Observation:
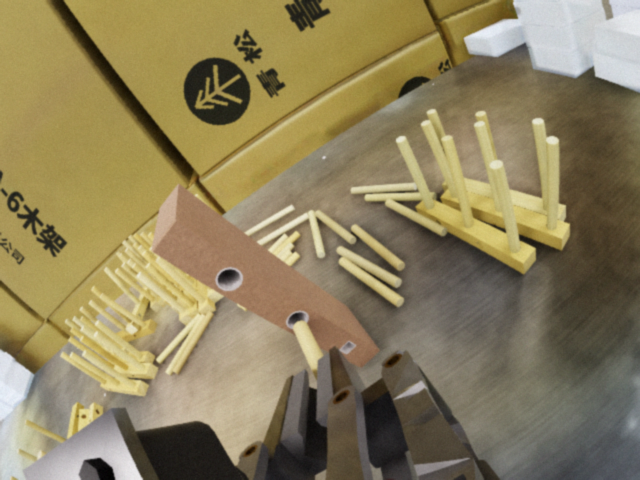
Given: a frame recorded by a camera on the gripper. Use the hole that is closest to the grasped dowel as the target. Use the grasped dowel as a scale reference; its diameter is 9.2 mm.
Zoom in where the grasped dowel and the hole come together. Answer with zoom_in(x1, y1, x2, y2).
zoom_in(250, 280, 350, 380)
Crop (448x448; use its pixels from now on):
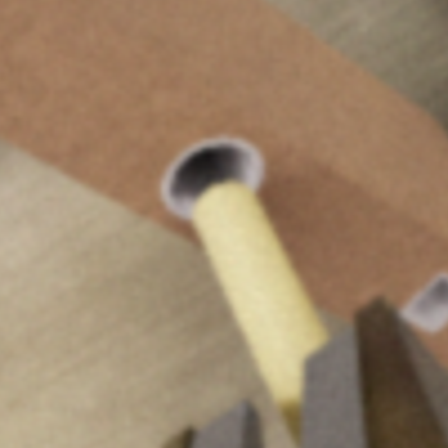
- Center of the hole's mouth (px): [213, 180]
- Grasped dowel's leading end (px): [223, 205]
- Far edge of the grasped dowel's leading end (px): [234, 226]
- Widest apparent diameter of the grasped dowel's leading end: 66 px
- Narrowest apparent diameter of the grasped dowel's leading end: 47 px
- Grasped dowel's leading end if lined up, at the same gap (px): [221, 195]
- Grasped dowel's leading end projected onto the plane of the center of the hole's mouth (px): [215, 190]
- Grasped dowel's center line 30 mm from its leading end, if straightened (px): [302, 356]
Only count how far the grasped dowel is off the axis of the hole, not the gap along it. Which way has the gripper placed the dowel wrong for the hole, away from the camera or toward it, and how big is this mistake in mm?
Away from the camera, 2.0 mm.
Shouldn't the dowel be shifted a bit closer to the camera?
Yes
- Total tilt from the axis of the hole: 2°
